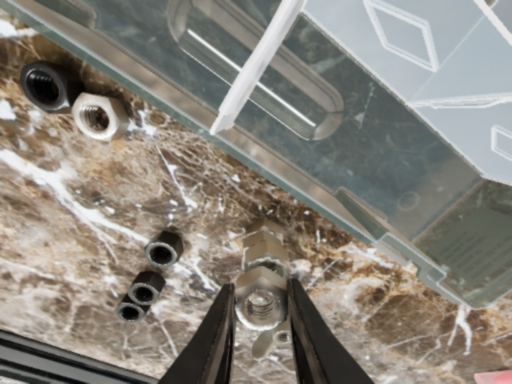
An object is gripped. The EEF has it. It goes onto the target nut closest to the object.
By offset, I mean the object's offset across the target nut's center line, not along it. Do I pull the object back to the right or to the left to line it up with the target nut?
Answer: right
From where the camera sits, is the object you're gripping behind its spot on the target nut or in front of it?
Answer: Behind
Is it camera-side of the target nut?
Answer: No.
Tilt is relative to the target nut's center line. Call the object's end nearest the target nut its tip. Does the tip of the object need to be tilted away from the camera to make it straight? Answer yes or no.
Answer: no
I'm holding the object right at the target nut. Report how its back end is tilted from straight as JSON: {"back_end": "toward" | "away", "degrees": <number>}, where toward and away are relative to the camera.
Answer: {"back_end": "toward", "degrees": 15}
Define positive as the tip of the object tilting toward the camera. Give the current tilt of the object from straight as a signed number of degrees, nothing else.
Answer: -15
